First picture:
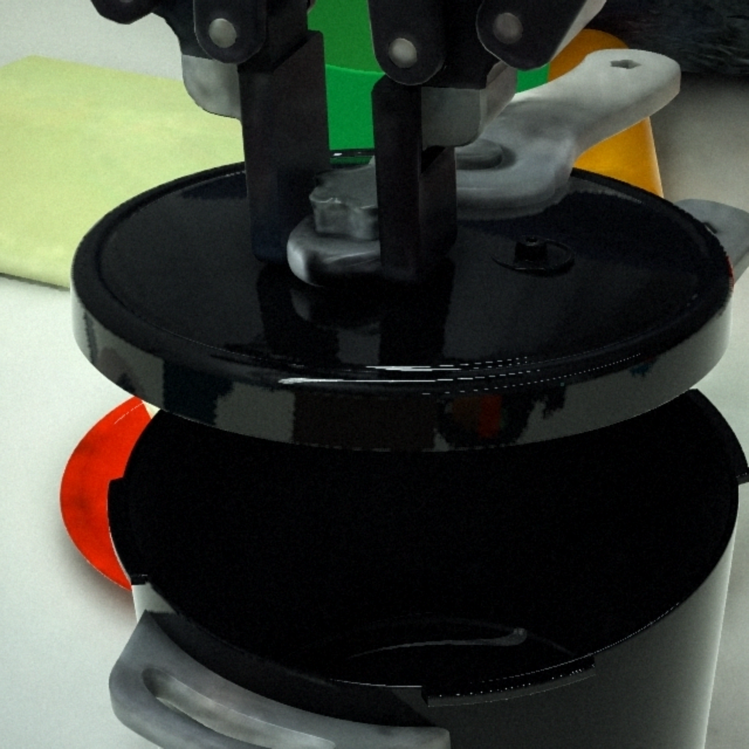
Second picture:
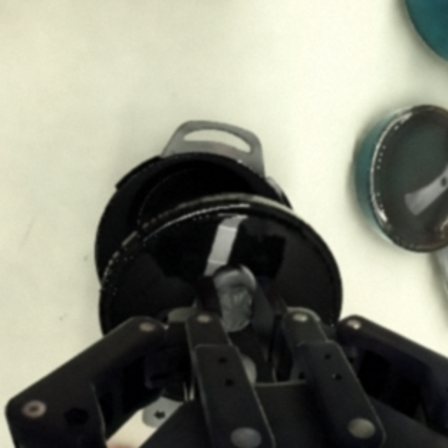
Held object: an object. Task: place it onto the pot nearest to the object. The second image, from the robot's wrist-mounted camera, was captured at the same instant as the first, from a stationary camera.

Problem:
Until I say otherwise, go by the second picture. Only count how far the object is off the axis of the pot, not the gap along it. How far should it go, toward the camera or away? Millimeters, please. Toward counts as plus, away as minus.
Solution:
+23.6 mm
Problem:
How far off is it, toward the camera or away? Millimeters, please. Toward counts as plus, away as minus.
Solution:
-23.6 mm
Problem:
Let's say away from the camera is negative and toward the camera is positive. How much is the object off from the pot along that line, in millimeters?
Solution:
-23.6 mm
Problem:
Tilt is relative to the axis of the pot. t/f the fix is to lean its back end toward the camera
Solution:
true
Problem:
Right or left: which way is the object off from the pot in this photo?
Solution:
It's off to the right.
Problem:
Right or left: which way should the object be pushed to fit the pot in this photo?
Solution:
It should be pushed to the left.
